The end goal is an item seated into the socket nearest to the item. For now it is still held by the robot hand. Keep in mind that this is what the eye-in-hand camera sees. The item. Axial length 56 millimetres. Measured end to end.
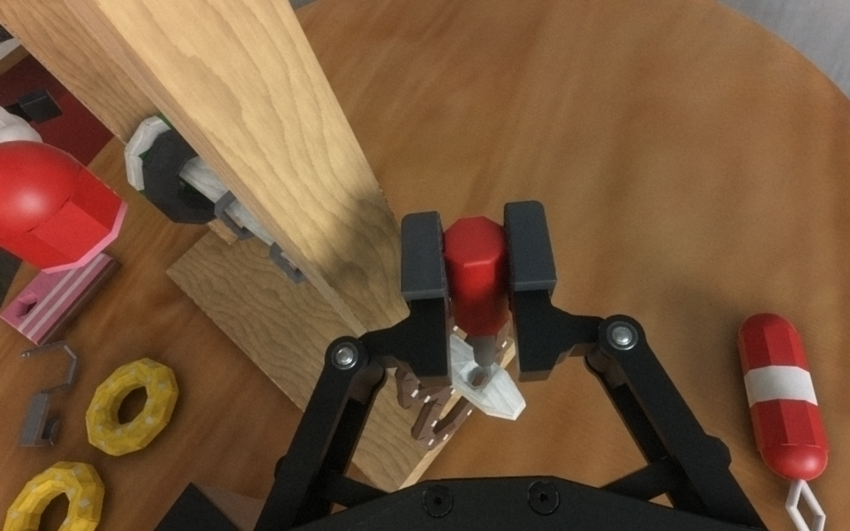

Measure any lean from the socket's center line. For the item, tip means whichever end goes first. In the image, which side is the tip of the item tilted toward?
Left

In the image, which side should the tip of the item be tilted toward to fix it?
Right

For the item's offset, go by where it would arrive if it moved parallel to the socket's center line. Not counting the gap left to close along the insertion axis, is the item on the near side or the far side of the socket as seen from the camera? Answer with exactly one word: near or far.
near

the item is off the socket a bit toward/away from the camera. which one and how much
toward, 4.7 mm

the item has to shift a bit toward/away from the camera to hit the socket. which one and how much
away, 4.7 mm

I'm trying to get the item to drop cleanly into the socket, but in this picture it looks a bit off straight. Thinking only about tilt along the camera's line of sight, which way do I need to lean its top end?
Toward the camera

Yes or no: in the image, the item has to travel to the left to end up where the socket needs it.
Yes
